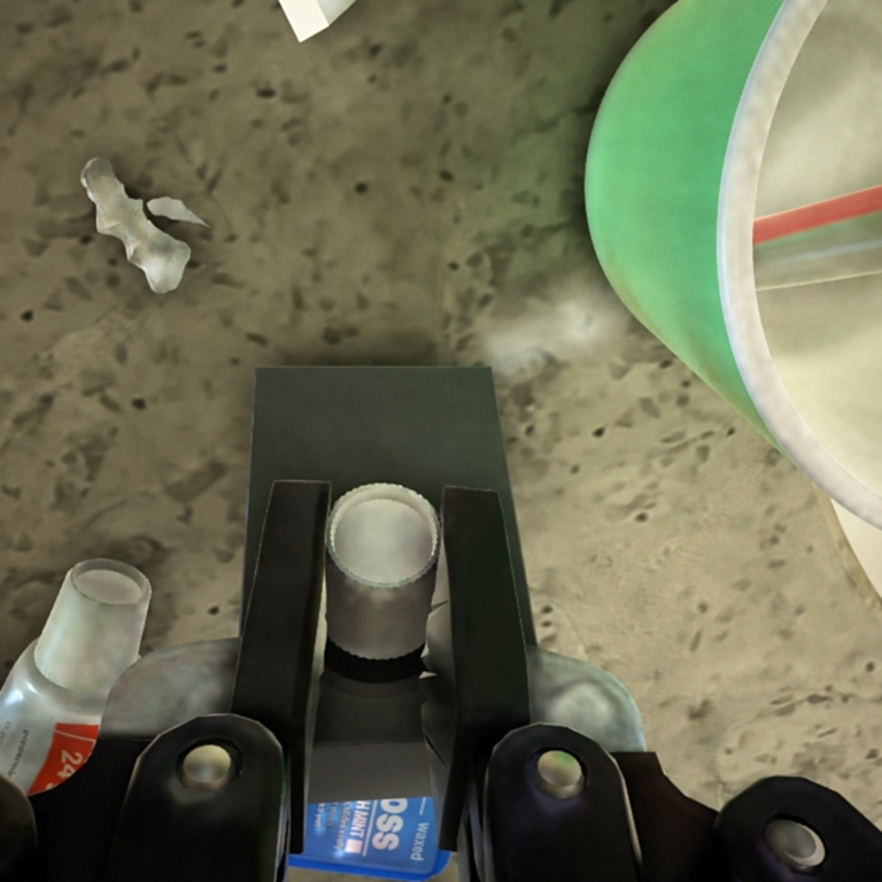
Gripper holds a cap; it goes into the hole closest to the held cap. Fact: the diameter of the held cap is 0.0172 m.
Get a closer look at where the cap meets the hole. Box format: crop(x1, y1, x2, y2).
crop(230, 460, 470, 700)
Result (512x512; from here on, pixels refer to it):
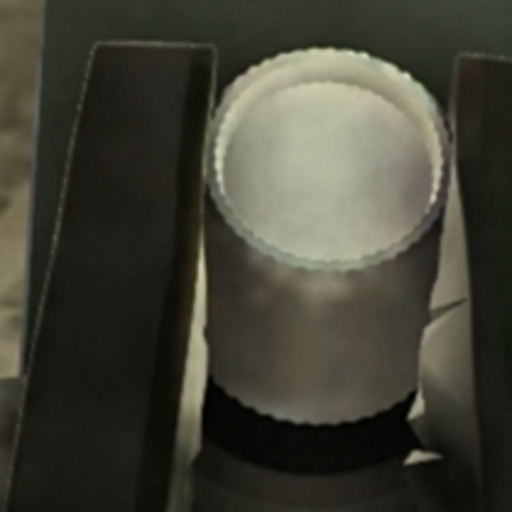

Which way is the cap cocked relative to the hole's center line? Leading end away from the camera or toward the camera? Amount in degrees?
Away, 3°

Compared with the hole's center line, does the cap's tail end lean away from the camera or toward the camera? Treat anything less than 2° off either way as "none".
Toward

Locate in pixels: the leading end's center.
(319, 298)

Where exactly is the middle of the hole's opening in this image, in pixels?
(315, 327)

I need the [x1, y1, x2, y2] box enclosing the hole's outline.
[154, 192, 472, 474]

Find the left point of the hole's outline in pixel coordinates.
(155, 317)

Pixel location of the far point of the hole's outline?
(325, 192)

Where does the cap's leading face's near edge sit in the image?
(309, 430)

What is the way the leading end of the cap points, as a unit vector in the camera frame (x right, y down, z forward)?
[-0.09, 0.59, 0.80]

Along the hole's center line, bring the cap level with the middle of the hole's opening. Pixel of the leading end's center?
(317, 323)

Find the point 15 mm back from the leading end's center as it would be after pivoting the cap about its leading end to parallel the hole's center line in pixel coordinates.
(328, 167)
